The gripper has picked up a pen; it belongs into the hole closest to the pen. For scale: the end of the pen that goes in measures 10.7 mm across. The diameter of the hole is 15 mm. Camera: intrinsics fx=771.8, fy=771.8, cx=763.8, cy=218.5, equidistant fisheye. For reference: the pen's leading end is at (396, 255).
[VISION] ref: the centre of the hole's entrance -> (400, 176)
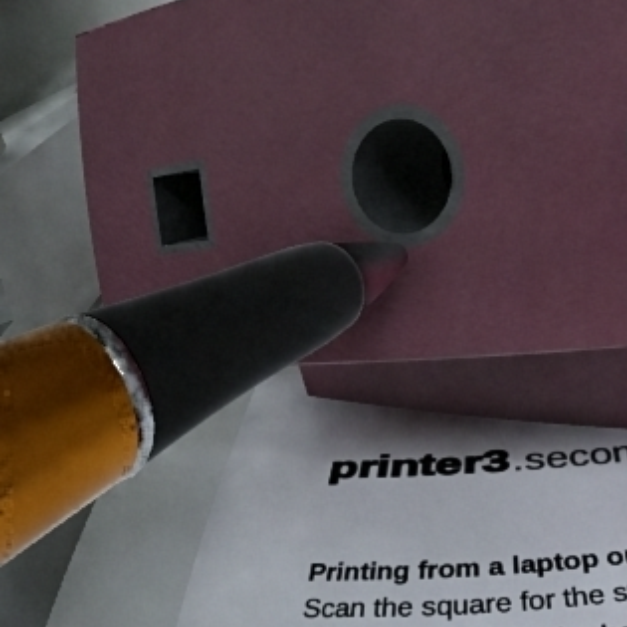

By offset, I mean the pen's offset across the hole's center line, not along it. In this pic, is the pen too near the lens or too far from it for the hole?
Too far
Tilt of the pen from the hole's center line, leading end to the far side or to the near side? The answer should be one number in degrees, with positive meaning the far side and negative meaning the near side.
0
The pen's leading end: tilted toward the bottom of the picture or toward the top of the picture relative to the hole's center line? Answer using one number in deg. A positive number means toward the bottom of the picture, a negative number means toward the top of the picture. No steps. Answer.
-1
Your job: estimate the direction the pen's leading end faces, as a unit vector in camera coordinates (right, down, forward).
[-0.02, -0.14, 0.99]
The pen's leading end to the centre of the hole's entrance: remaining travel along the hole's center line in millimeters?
0.6 mm
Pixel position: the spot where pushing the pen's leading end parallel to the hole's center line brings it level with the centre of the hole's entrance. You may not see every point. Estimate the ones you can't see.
(398, 255)
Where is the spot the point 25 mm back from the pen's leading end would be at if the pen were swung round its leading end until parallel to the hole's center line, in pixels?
(294, 295)
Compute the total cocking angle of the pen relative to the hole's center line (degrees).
1°
